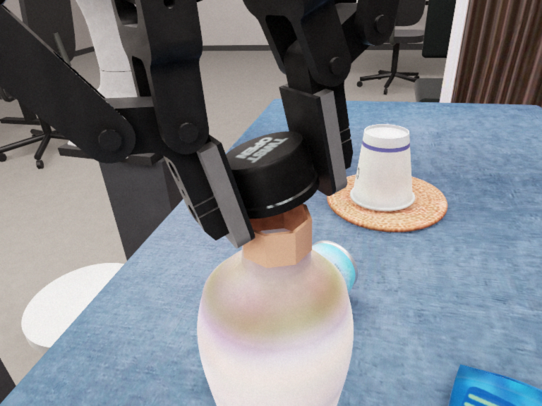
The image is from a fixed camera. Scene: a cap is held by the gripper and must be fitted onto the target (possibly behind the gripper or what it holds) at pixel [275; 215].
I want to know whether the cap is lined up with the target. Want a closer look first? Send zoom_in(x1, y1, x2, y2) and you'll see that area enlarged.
zoom_in(210, 100, 370, 260)
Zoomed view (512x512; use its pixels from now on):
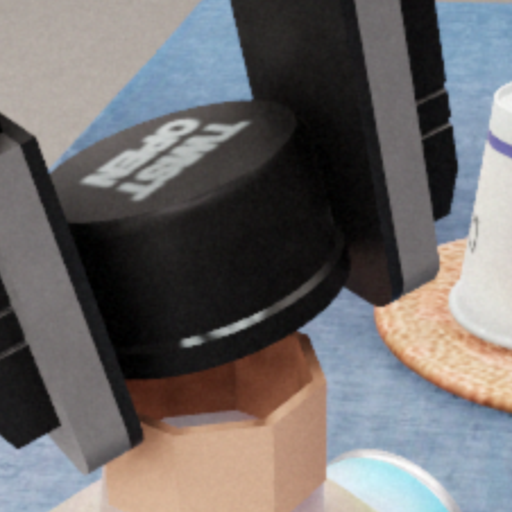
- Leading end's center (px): (206,297)
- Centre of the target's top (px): (208,369)
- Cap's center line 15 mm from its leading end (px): (164,176)
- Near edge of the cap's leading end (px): (208,369)
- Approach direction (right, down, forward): [0.05, 0.87, 0.50]
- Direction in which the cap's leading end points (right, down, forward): [0.30, 0.85, 0.44]
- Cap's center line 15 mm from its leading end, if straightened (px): (199,172)
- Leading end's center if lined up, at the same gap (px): (204,298)
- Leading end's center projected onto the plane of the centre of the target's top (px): (209,368)
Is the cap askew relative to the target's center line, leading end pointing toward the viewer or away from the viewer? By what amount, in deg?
Toward, 3°
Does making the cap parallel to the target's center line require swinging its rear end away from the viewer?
No
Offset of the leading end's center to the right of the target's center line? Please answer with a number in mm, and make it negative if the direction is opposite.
+0.2
